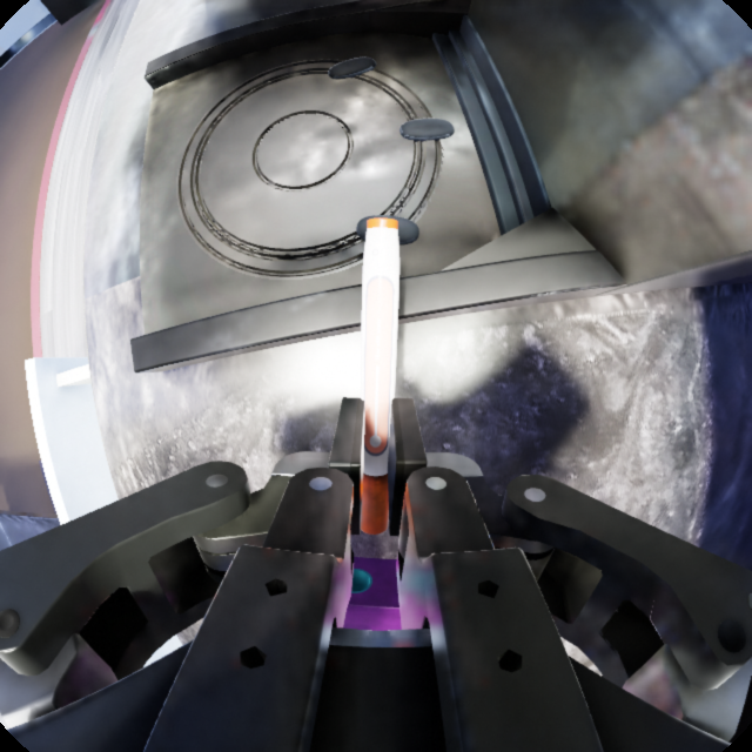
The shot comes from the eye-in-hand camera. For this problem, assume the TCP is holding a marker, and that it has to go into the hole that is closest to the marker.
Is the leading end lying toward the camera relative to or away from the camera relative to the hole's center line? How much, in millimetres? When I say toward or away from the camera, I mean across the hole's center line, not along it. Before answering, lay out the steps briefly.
Leading end at [373, 525], hole at [354, 580]
Gap along the axis ≈ 24.8 mm
Pushed straight in, it lands at [373, 573]
Its miss has a component of 6.8 px away from the camera
Scale that way ≈ 1.83 px/mm
Offset = 6.8 / 1.83 = 3.7 mm
Final answer: Away, 3.7 mm

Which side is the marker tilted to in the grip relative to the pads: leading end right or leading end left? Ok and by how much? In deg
0°

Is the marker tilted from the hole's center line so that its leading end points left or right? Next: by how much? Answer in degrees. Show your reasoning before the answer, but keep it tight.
Leading end at [373, 525]
50 mm back along its center line: [377, 389]
If it were straight, that would be at [374, 387]
The difference has a component of 2.9 px right
At about 3.47 px/mm, that's 2.9 / 3.47 = 0.8 mm
Its back end leans asin(0.8 / 50) = 1° that way, so its leading end points left
Final answer: Left, 1°

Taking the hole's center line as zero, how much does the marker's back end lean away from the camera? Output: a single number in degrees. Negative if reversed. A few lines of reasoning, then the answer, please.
Leading end at [373, 525]
50 mm back along its center line: [377, 389]
If it were straight, that would be at [374, 387]
The difference has a component of 1.5 px toward the camera
At about 0.98 px/mm, that's 1.5 / 0.98 = 1.5 mm
Its back end leans asin(1.5 / 50) = 2° that way, so its leading end points away from the camera
Final answer: -2

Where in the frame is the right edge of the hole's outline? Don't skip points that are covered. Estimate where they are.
[370, 580]

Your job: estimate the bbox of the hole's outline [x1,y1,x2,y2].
[339, 570, 370, 591]

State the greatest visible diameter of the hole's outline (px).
31 px

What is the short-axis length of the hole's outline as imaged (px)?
21 px

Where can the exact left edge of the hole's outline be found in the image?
[339, 580]

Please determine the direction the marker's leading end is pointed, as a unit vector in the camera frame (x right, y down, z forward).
[-0.03, 0.96, 0.28]
